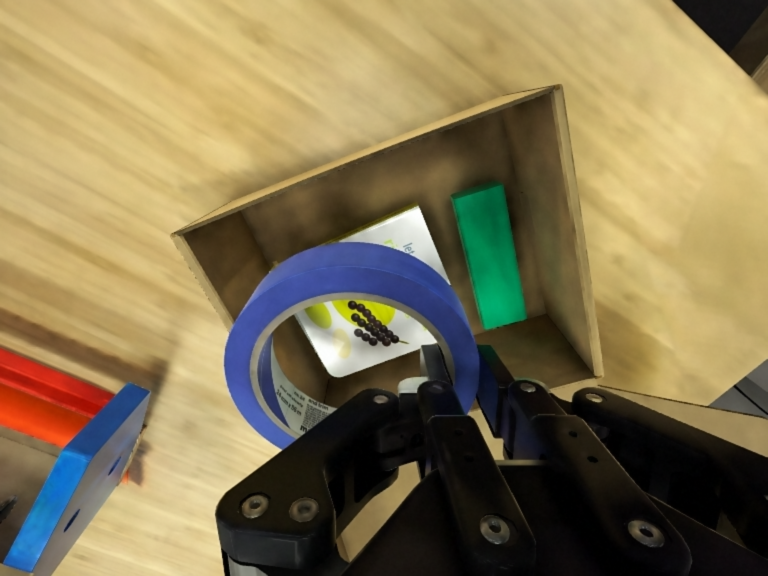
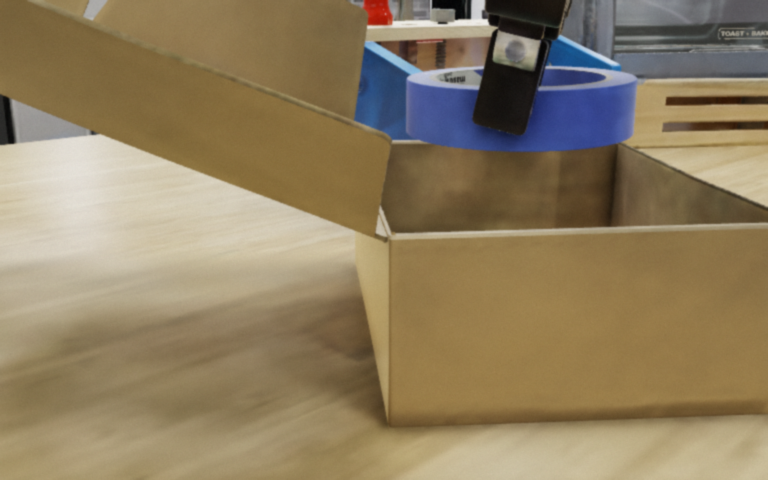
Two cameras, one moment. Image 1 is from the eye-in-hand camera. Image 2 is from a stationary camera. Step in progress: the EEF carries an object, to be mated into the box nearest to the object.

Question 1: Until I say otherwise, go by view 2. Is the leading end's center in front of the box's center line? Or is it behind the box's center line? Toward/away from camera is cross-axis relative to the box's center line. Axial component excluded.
behind
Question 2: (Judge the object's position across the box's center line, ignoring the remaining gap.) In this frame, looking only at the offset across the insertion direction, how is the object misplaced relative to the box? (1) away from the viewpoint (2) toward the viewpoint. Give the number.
1
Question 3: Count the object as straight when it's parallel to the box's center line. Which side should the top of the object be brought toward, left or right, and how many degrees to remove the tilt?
Right, 2°
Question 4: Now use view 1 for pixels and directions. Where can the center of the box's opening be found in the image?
[407, 316]
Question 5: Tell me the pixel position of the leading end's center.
[356, 347]
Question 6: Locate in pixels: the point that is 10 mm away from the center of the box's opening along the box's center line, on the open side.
[408, 326]
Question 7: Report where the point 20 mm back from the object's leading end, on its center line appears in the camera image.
[353, 375]
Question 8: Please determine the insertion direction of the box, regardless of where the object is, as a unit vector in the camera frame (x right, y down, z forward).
[0.00, -0.41, 0.91]
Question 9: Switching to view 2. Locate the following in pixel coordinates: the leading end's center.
[517, 130]
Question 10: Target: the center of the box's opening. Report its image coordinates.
[527, 177]
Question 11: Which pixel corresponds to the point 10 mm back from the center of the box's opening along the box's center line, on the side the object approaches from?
[528, 155]
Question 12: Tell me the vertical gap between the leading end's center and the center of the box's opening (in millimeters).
16.5 mm
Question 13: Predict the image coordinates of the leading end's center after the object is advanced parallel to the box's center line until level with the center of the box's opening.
[515, 165]
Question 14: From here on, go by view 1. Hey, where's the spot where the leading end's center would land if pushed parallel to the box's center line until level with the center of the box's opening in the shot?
[358, 329]
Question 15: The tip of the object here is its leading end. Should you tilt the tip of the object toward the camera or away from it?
away
